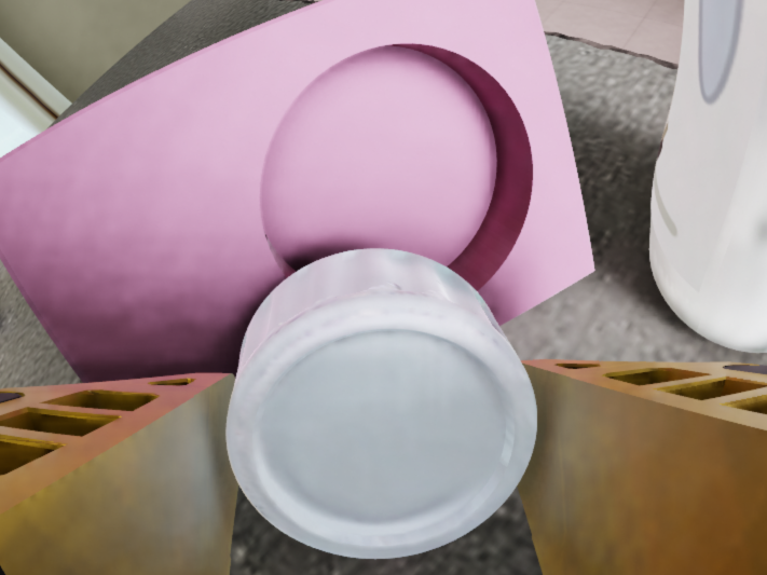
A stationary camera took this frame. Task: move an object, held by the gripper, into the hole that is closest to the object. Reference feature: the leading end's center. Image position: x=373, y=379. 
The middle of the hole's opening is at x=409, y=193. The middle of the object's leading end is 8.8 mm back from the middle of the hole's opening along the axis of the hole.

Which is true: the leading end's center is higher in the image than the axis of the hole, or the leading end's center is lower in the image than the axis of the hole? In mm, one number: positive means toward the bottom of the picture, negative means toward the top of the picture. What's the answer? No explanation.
29.6
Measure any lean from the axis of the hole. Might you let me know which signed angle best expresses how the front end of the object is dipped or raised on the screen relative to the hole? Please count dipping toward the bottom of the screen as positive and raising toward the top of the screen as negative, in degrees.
+9°
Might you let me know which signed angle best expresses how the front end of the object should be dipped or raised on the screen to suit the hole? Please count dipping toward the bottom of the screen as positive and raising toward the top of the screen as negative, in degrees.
-9°
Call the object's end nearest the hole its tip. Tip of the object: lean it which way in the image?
Left
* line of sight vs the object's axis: 26°
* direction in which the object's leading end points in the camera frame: [-0.10, -0.18, 0.98]
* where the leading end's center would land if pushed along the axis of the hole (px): x=359, y=353
